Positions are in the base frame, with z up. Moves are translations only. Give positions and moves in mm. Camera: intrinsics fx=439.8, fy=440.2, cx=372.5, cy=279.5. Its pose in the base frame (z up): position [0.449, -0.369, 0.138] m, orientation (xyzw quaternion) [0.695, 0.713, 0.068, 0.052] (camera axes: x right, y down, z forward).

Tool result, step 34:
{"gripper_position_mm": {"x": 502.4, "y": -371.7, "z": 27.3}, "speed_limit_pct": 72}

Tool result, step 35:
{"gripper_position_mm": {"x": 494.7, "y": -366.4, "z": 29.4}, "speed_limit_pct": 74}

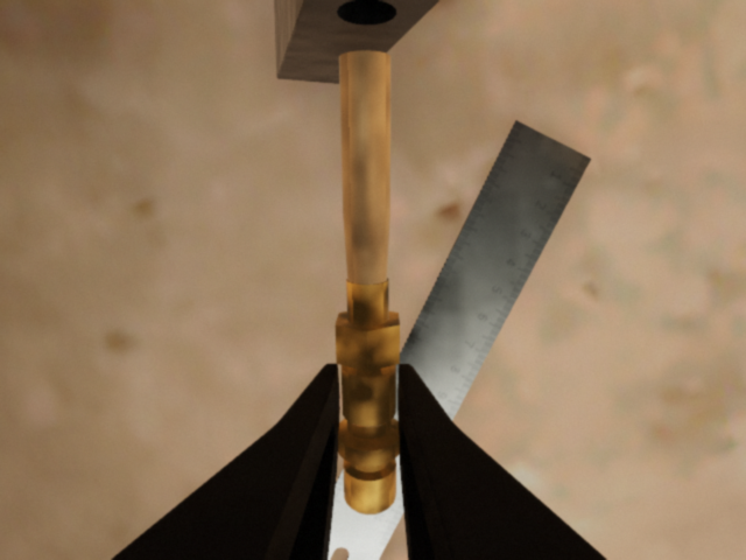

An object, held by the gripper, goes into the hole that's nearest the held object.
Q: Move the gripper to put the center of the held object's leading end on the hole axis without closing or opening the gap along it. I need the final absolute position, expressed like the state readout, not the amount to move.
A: {"x": 494.7, "y": -366.0, "z": 32.2}
